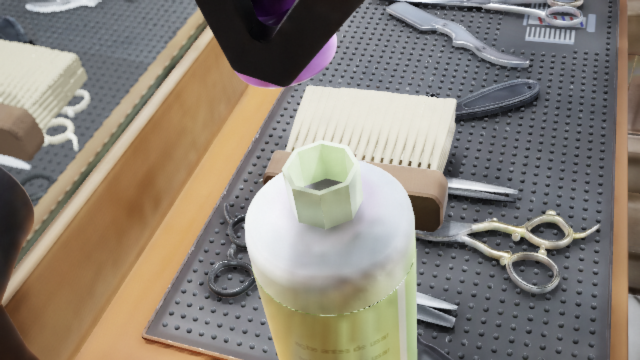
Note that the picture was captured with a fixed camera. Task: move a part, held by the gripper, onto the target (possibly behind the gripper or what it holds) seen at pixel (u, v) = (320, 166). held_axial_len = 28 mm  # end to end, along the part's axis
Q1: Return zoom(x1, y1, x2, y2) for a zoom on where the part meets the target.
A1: zoom(90, 0, 430, 340)
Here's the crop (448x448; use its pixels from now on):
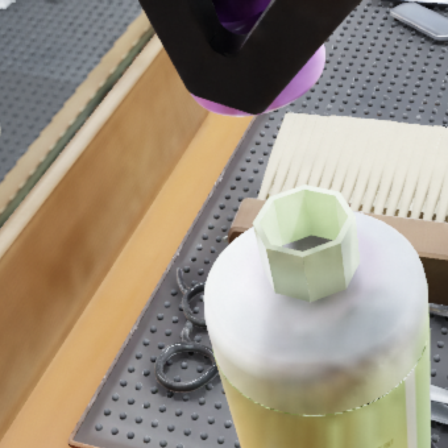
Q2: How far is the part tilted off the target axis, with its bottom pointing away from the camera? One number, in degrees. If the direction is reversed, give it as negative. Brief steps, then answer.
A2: If it were straight, the part would be seen about 57° from end-on
It's seen about 54° from end-on
Its rear end leans 57 - 54 = 3° towards the camera, so its bottom points away from the camera
Answer: 3
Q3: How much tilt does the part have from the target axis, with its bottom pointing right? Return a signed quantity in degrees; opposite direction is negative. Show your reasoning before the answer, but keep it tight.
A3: Bottom at (257, 72)
10 mm back along its center line: (244, 29)
If it were straight, that would be at (249, 27)
The difference has a component of 5.3 px left
At about 5.35 px/mm, that's 5.3 / 5.35 = 1.0 mm
Its rear end leans asin(1.0 / 10) = 6° that way, so its bottom points right
Answer: 6
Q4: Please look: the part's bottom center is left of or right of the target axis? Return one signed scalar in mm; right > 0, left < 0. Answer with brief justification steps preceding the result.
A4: Bottom at (257, 72), target at (303, 218)
Gap along the axis ≈ 34.4 mm
Pushed straight on, it lands at (280, 201)
Its miss has a component of 20.6 px left
Scale that way ≈ 4.54 px/mm
Offset = 20.6 / 4.54 = 4.5 mm
Answer: -4.5
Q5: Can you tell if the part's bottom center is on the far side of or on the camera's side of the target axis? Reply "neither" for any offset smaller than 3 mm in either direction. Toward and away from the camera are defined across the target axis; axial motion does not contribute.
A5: far side
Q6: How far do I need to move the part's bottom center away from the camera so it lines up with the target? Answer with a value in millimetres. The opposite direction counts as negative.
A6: -6.8
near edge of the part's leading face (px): (264, 116)
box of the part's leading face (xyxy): [189, 29, 326, 119]
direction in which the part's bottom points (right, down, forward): [0.20, 0.66, 0.73]
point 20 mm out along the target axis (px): (293, 147)
